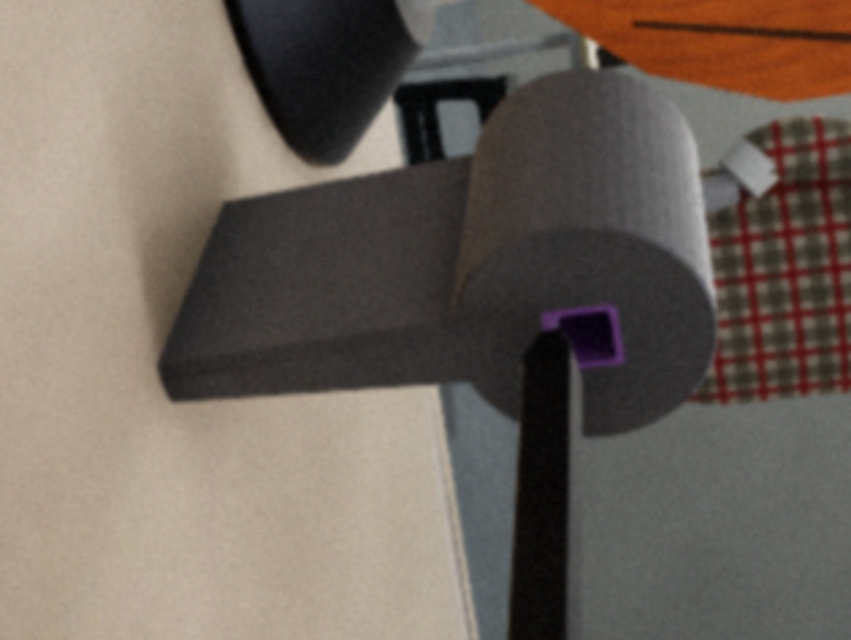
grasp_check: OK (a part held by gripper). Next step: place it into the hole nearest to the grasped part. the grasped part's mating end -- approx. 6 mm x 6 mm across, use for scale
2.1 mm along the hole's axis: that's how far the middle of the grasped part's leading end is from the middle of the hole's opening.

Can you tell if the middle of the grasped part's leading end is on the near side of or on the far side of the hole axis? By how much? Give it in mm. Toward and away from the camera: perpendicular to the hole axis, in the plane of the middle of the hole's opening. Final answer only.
1.6 mm to the near side

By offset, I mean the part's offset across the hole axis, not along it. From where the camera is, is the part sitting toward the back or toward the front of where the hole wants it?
front

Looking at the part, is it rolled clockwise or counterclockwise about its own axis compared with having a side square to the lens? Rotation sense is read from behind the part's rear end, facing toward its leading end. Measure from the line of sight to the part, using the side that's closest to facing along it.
Counterclockwise

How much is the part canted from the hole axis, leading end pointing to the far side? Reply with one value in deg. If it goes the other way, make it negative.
-1

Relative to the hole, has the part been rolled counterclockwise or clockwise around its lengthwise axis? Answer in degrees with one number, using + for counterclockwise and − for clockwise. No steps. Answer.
6
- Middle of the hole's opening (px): (583, 338)
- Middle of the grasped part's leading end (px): (553, 337)
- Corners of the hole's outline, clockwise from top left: (548, 317), (608, 310), (617, 358), (558, 365)
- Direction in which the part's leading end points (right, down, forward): [0.10, -0.59, 0.80]
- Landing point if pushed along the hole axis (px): (554, 327)
